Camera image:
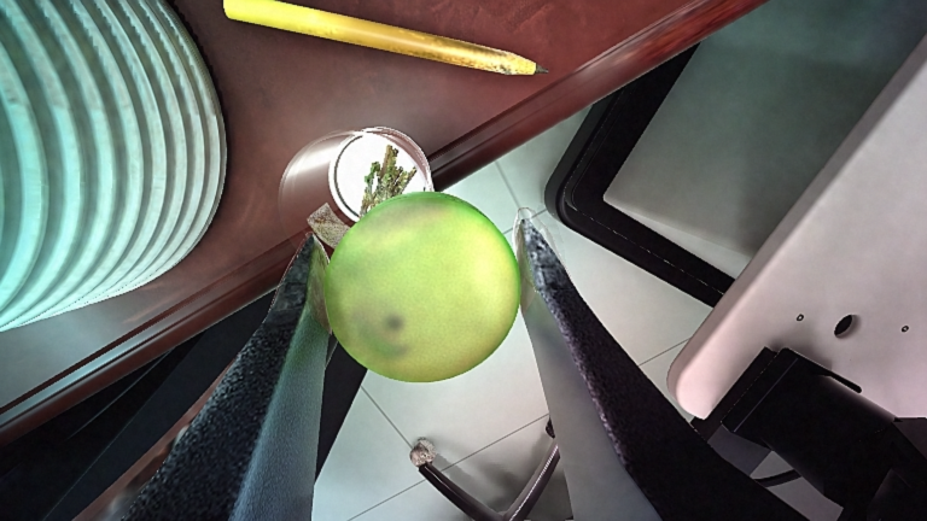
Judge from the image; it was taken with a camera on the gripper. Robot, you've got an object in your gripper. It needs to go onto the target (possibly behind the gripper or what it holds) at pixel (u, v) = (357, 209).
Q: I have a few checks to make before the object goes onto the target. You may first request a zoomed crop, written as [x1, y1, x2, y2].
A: [110, 0, 610, 500]
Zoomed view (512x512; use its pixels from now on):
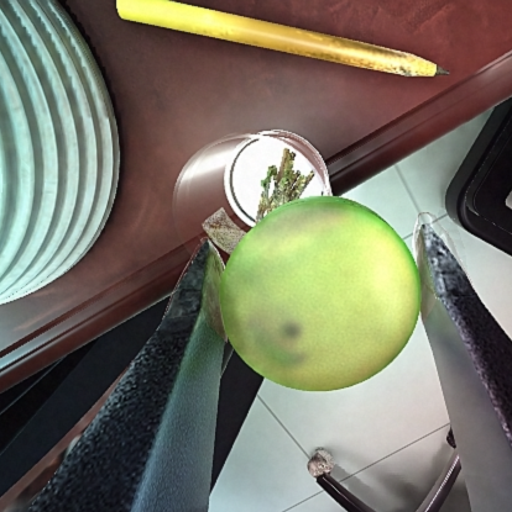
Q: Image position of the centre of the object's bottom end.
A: (323, 282)
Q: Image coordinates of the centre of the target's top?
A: (253, 214)
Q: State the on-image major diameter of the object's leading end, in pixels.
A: 174
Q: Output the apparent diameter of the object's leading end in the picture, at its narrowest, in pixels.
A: 164
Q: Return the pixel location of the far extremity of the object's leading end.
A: (306, 359)
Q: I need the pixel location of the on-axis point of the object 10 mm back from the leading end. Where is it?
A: (324, 294)
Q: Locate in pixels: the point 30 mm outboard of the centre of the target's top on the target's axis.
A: (234, 242)
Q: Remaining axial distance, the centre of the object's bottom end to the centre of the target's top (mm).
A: Can't tell exactly when looking along the axis: about 0 to 12 mm. A look from the side would settle it.
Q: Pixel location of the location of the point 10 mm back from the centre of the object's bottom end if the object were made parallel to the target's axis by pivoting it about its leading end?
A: (324, 296)
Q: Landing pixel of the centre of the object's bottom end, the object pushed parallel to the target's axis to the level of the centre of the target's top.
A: (322, 270)
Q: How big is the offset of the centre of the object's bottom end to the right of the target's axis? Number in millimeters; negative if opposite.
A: 23.2
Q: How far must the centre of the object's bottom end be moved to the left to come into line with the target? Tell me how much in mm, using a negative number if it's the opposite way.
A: 23.2
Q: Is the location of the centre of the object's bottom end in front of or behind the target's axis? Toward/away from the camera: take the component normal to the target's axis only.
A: behind
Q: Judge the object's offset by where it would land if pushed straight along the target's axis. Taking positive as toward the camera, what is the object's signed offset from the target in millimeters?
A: -13.1 mm
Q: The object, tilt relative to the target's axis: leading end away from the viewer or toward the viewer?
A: away
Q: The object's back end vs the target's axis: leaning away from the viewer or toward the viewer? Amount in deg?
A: 4 degrees toward
